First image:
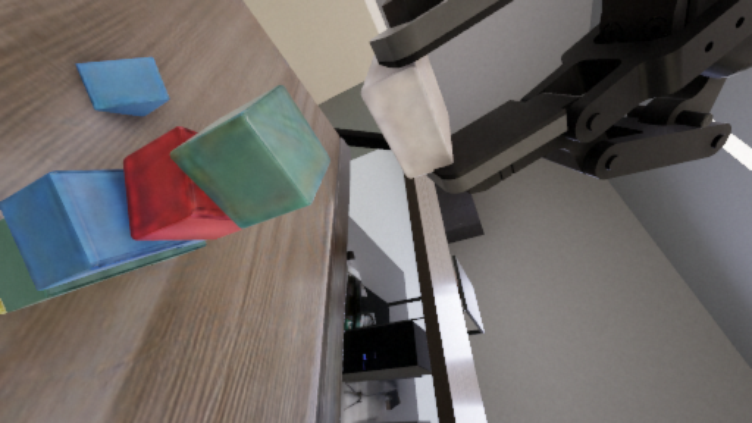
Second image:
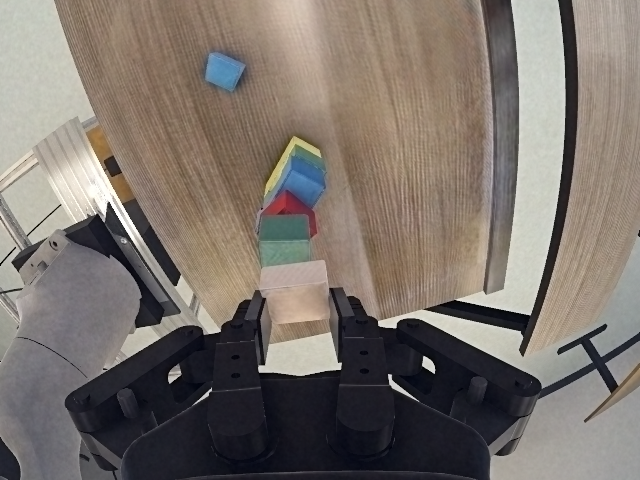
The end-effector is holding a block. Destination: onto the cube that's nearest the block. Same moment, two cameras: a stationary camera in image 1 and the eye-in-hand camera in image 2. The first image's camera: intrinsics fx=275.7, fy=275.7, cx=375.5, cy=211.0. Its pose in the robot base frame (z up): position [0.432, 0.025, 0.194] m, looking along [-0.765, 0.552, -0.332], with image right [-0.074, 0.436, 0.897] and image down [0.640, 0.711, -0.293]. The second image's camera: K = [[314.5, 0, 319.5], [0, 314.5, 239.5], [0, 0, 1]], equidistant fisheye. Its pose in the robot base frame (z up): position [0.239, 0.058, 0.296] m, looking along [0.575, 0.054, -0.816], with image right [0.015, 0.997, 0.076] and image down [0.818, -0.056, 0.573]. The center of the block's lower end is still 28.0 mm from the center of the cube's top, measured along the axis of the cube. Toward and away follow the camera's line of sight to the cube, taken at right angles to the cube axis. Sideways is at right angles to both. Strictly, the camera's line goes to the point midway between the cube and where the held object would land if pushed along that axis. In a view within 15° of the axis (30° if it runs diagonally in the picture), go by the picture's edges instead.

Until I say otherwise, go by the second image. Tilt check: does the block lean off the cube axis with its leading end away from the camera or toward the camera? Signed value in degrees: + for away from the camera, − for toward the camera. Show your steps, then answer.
If it were straight, the block would be seen about 43° from end-on
It's seen about 49° from end-on
Its rear end leans 49 - 43 = 6° away from the camera, so its leading end points toward the camera
=> -6
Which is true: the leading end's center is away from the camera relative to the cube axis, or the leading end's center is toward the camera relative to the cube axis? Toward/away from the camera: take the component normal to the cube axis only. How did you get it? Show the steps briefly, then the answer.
The second image: leading end at (297, 282), cube at (285, 260)
The first image: leading end at (390, 116), cube at (297, 141)
Let g be the gap along the axis, d the offset away from the second image's camera, and s the offset to the right in the second image
s ≈ 6.5 mm
In the second image it looks 10.8 mm out along the axis: 0.63 g + 0.78 d - 0.02 s = 10.8
In the first image it looks 29.1 mm out along the axis: 0.88 g - 0.47 d + 0.09 s = 29.1
Solving: g = 27.9 mm, d = -8.5 mm
=> toward
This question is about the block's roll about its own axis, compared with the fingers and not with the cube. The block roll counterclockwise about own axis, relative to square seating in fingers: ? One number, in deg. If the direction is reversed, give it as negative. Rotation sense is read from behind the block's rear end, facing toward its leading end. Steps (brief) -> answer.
Across its leading end, its midline runs from (267, 285) to (327, 278)
Square in the fingers, that would run from (266, 283) to (327, 281)
So it's rolled about 8° counterclockwise
=> +8
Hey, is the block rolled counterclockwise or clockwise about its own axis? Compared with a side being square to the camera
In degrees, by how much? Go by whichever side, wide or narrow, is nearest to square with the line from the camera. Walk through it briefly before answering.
Across its leading end, its midline runs from (267, 285) to (327, 278)
Square to the camera, that would run from (266, 282) to (327, 281)
So it's rolled about 9° counterclockwise
=> counterclockwise, 9 deg
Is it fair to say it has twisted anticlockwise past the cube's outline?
Yes
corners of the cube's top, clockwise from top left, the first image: (241, 112), (284, 81), (333, 159), (312, 207)
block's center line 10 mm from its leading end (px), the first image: (420, 103)
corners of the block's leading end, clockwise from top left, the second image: (260, 266), (324, 258), (330, 296), (273, 302)
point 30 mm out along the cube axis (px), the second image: (284, 296)
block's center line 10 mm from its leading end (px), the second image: (297, 297)
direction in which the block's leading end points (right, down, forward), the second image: [-0.06, -0.66, 0.75]
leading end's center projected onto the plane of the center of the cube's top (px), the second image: (296, 249)
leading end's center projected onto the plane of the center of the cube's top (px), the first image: (316, 149)
